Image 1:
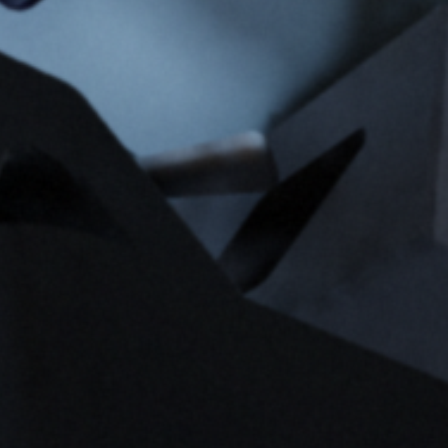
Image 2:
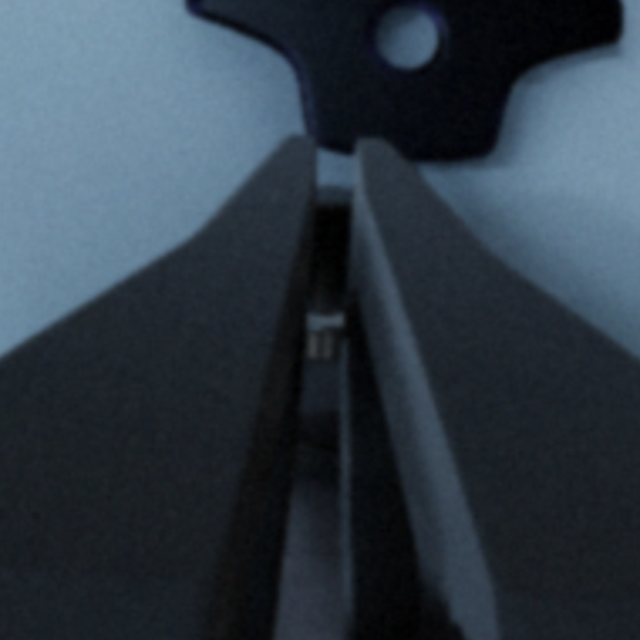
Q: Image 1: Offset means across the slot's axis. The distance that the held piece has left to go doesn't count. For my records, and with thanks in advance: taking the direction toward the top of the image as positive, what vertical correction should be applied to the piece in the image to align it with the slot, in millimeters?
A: +3.1 mm
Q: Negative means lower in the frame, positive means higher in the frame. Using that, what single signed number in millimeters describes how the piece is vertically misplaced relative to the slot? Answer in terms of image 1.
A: -3.1 mm
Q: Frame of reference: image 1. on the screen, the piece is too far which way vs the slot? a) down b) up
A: a
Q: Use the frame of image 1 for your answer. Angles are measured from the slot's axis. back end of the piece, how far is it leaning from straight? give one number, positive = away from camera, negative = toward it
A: +2°
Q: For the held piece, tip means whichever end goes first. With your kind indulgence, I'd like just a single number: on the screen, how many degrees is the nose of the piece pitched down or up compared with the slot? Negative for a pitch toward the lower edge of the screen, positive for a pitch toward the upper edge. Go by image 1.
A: -2°
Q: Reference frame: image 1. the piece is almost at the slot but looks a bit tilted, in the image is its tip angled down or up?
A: its tip is angled down.
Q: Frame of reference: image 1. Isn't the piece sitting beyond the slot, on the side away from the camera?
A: Yes
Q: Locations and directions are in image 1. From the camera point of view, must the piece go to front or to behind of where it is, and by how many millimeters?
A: To front, 6.7 mm
